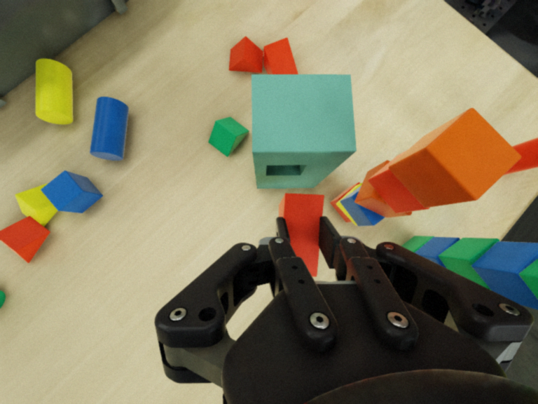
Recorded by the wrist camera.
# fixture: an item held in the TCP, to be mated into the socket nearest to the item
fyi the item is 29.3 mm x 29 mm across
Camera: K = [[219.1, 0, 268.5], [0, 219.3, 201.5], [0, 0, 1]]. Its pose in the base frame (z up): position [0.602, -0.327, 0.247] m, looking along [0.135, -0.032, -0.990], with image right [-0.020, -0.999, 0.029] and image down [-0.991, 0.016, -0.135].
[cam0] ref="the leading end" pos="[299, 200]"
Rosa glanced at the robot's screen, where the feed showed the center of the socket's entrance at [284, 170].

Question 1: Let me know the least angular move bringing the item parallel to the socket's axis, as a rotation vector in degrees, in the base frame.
[0, -11, 1]
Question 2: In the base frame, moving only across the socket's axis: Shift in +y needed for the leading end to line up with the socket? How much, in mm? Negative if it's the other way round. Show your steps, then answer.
Move right ≈ -11.1 mm, along [0.00, -0.99, 0.14]
Move away from the camera ≈ 0.9 mm, along [0.00, -0.14, -0.99]
y: -11.1 × -0.99 + 0.9 × -0.14 = 10.9 mm
So: 10.9
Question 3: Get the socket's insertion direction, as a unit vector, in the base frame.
[1.00, 0.00, 0.00]
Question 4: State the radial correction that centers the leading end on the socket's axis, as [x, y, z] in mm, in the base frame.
[0.0, 10.8, -2.5]
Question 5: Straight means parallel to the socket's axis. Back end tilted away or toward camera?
toward
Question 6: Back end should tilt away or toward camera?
away
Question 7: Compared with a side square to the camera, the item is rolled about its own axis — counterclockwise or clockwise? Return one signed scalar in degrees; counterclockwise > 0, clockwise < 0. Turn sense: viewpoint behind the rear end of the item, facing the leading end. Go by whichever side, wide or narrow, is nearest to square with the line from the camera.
-16
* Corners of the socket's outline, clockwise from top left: [266, 165], [307, 164], [300, 175], [266, 175]
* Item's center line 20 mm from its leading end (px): [301, 225]
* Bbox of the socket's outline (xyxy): [266, 164, 307, 175]
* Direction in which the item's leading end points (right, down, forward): [0.00, -0.95, 0.32]
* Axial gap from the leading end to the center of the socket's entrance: 24.8 mm
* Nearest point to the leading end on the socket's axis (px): [285, 200]
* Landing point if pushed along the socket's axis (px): [298, 169]
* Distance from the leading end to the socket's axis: 11.1 mm
